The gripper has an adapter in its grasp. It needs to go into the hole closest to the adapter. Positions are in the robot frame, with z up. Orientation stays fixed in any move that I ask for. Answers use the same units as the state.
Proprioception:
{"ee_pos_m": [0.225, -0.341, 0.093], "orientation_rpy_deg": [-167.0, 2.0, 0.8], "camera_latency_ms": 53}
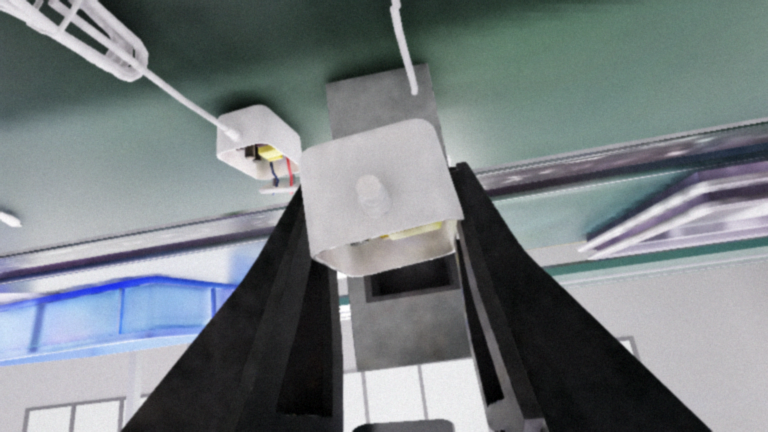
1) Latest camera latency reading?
53 ms
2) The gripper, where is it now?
[0.225, -0.341, 0.093]
